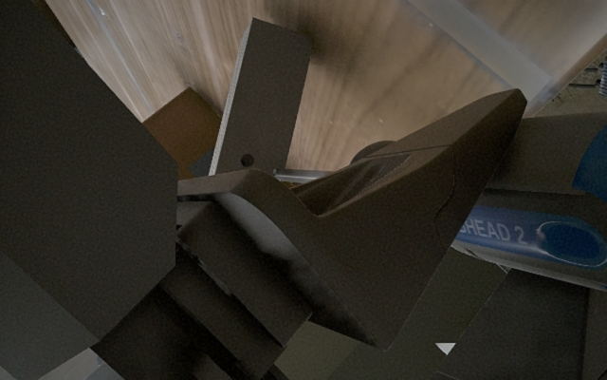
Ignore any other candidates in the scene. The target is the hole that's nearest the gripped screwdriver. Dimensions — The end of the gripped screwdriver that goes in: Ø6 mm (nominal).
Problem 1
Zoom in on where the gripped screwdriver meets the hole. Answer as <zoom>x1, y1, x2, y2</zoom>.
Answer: <zoom>220, 120, 320, 220</zoom>
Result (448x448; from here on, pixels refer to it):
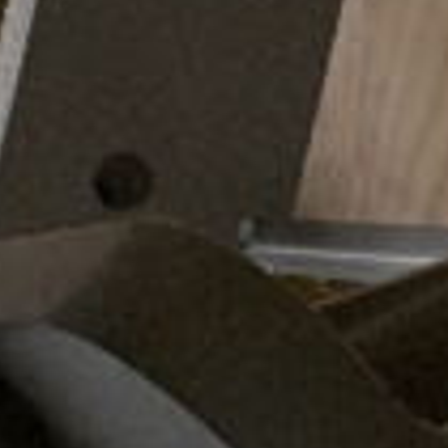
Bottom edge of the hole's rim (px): (123, 213)
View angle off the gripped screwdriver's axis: 19 deg

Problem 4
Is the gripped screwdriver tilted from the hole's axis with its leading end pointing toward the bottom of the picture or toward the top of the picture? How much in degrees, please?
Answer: Up, 5 deg

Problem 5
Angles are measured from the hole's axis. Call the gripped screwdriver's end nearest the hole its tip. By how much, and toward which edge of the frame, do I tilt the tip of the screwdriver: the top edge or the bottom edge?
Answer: 5° toward the bottom edge
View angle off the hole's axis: 11 deg

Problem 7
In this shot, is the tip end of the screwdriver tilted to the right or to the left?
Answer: It's tilted to the left.
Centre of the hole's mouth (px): (123, 182)
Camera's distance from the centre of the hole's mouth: 28.7 cm
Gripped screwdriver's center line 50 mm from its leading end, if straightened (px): (354, 206)
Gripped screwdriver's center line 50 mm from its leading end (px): (414, 257)
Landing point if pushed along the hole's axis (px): (231, 245)
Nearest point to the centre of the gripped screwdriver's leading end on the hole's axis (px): (131, 178)

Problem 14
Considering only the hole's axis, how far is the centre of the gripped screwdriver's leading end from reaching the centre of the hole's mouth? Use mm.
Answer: Can't tell exactly from nearly end-on: about 0 to 27 mm. A look from the side would help.

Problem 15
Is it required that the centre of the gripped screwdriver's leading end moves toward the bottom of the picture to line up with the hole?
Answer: No

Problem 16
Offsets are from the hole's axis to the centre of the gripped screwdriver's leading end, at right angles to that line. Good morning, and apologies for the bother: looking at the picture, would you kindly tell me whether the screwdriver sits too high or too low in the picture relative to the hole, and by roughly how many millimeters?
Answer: Too low, by 7.0 mm
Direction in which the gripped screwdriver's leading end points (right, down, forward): [-0.38, -0.05, 0.92]
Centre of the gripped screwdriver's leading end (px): (240, 242)
